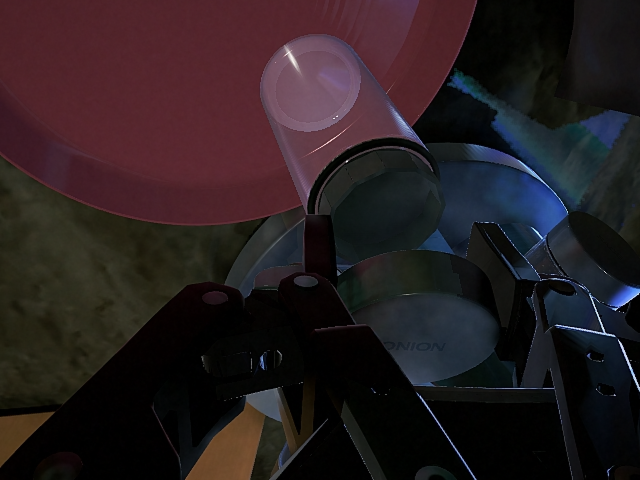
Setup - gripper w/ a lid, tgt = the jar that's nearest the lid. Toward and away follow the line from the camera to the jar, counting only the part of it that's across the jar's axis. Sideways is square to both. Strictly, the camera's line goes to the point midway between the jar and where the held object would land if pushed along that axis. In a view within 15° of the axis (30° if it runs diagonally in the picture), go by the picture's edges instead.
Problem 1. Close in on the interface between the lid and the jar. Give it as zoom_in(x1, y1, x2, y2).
zoom_in(250, 140, 540, 430)
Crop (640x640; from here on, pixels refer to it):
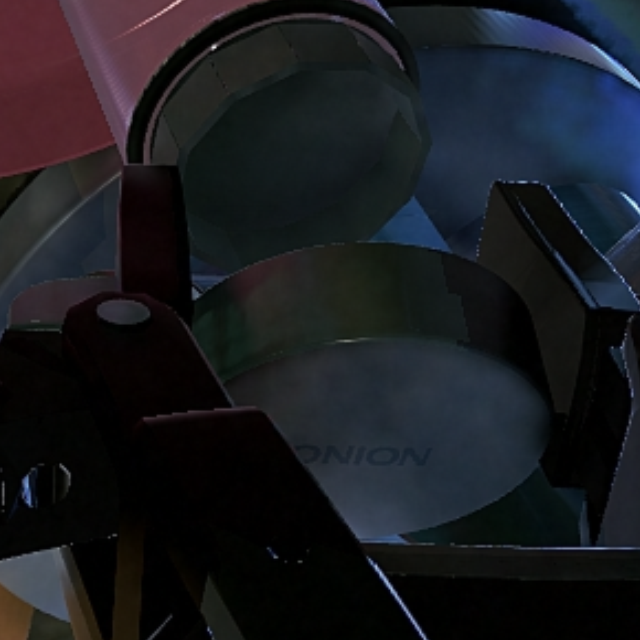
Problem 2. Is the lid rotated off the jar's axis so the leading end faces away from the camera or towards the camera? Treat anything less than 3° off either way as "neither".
neither
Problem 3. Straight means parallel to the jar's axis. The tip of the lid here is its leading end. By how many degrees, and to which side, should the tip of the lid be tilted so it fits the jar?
16° to the left
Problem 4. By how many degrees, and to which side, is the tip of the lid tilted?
16° to the right
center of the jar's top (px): (301, 175)
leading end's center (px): (345, 358)
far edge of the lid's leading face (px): (395, 446)
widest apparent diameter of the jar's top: 279 px
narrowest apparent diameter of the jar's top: 195 px
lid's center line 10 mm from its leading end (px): (355, 432)
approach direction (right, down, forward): [-0.26, -0.64, 0.72]
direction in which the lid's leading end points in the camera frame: [-0.02, -0.76, 0.65]
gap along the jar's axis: 3.1 cm
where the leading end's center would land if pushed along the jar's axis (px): (260, 193)
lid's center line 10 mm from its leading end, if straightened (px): (378, 422)
